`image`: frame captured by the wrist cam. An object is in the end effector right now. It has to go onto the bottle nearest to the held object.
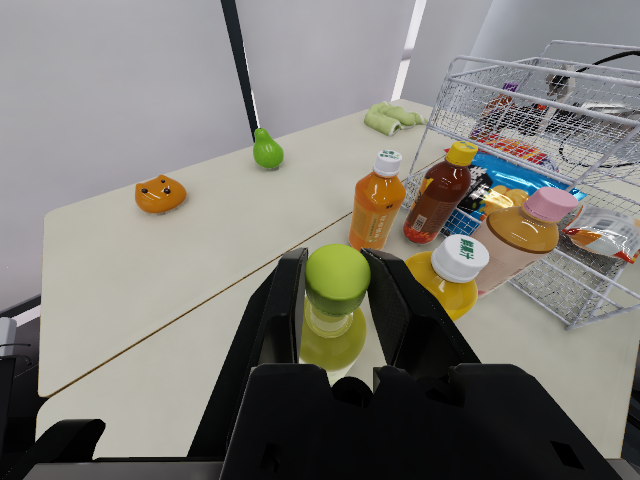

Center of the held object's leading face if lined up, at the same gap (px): [332, 283]
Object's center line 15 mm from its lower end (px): [337, 272]
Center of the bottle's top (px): [330, 301]
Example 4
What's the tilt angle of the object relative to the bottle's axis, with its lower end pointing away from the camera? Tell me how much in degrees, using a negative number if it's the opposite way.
0
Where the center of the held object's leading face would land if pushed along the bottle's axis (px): [332, 305]
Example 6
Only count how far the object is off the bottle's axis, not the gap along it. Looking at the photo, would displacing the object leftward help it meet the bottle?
Yes
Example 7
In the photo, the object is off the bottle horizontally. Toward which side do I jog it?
The left side
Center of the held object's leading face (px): [334, 287]
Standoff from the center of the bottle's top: 22 mm
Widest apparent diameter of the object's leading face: 59 px
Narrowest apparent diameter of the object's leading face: 54 px
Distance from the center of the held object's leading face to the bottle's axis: 2 mm
